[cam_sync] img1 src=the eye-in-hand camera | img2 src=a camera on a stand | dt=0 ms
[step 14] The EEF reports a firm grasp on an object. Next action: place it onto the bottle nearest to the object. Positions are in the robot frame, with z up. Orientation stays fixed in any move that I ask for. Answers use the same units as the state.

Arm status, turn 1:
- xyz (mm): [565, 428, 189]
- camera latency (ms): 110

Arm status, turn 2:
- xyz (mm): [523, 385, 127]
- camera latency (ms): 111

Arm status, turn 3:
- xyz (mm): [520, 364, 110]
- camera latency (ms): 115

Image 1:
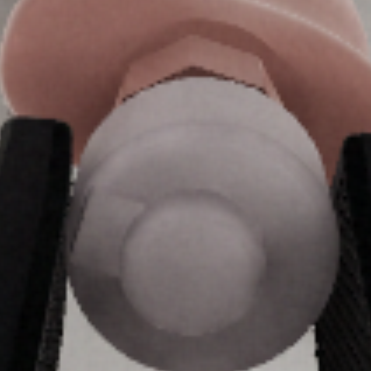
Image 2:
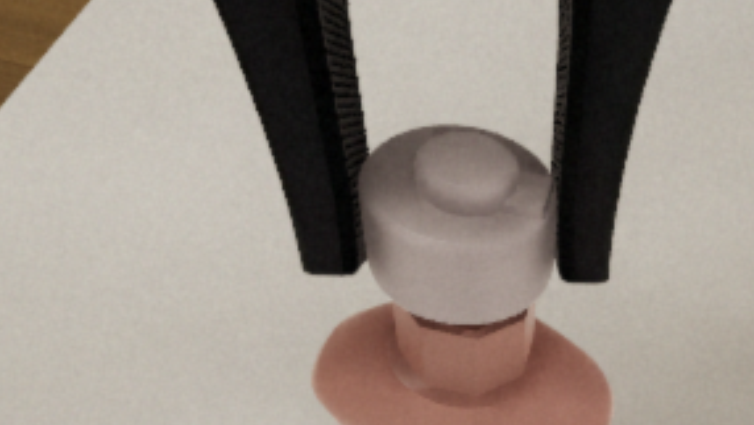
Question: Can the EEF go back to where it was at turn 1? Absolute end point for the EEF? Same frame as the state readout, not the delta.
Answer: [565, 428, 189]
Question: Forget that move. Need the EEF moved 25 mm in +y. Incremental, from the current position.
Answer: [0, 25, 0]
